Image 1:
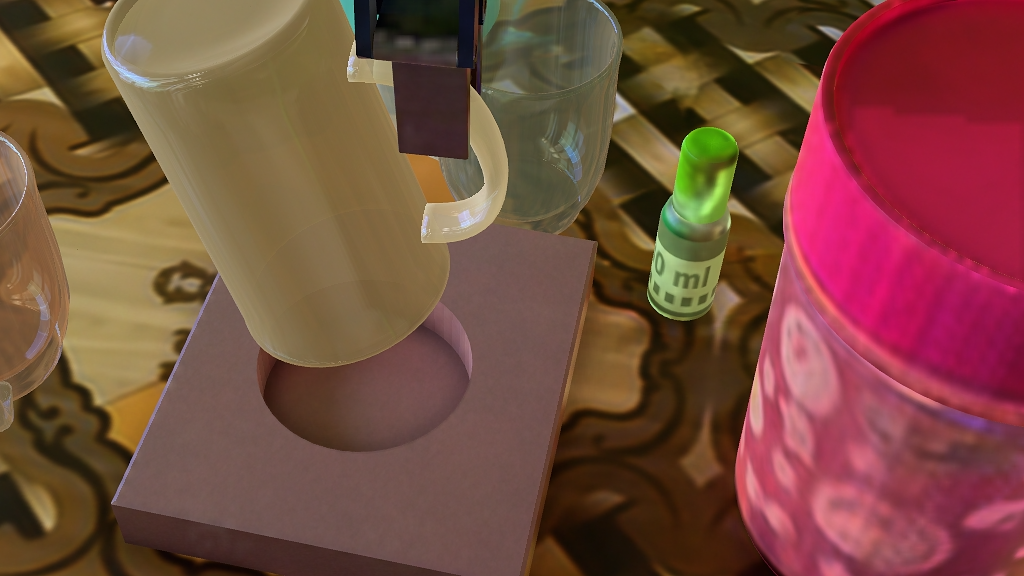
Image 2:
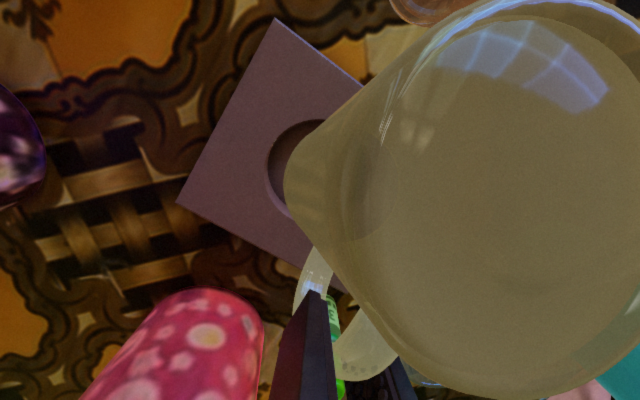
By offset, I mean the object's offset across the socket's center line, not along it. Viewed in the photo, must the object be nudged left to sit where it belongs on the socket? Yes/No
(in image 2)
Yes
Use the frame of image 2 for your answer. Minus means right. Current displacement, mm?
-15.3 mm
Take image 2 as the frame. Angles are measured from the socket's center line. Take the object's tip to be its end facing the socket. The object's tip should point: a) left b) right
b
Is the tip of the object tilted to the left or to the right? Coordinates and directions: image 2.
The tip is tilted to the left.
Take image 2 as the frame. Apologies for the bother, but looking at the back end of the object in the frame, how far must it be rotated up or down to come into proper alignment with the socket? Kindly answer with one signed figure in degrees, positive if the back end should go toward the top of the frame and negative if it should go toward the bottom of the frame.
-13°
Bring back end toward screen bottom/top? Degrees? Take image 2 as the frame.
Toward screen bottom, 13°
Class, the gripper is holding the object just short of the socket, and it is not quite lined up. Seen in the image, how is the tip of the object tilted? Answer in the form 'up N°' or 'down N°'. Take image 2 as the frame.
down 13°
